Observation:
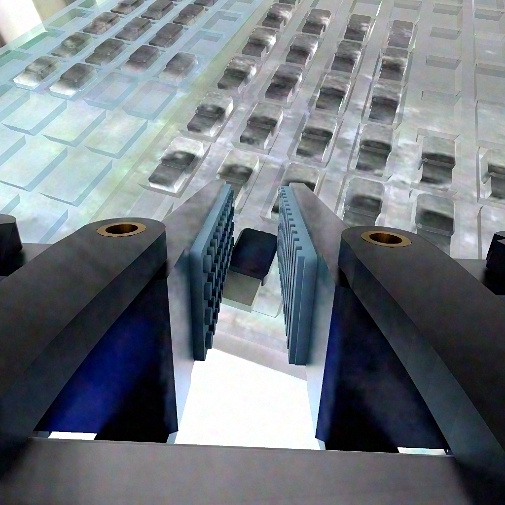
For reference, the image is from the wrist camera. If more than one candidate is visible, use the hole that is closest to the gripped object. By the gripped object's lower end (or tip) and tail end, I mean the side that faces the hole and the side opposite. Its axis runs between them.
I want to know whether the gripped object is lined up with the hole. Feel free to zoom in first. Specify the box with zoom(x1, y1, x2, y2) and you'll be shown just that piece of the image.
zoom(150, 210, 330, 390)
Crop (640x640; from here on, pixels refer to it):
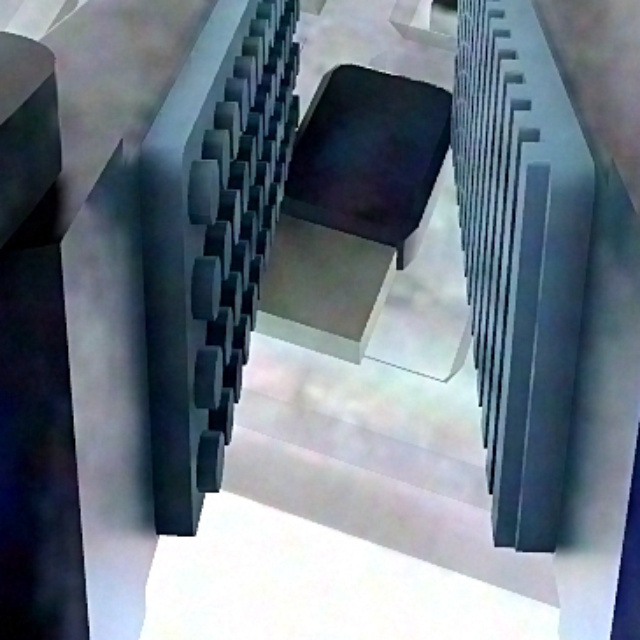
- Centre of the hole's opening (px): (413, 200)
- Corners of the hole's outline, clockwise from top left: (376, 46), (552, 94), (457, 384), (256, 319)
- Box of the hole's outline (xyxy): [256, 46, 552, 384]
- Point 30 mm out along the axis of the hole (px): (424, 1)
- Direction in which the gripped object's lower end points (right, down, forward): [0.00, 0.59, 0.81]
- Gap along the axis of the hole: 1 mm
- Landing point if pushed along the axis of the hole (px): (351, 230)
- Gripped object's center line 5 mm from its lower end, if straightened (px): (350, 197)
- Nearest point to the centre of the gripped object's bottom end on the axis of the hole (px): (413, 193)

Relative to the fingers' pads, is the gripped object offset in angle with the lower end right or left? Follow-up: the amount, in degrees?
Right, 1°

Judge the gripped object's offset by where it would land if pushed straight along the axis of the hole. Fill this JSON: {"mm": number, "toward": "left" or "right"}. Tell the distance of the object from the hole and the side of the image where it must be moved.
{"mm": 6, "toward": "right"}

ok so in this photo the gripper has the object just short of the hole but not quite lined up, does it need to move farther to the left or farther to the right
farther to the right

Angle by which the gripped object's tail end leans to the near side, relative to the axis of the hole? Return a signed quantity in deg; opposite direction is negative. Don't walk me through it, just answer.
-2

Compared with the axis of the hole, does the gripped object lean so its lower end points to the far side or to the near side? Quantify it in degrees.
Near side, 2°

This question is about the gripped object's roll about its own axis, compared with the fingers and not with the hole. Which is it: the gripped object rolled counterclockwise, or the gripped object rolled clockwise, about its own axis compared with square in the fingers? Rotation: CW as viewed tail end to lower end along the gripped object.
Clockwise

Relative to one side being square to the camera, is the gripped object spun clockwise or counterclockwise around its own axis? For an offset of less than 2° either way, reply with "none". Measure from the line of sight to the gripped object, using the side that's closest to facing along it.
Clockwise

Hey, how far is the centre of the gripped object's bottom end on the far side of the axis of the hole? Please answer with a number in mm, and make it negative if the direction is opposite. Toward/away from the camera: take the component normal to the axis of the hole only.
-4

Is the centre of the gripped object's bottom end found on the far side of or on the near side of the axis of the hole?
Near side
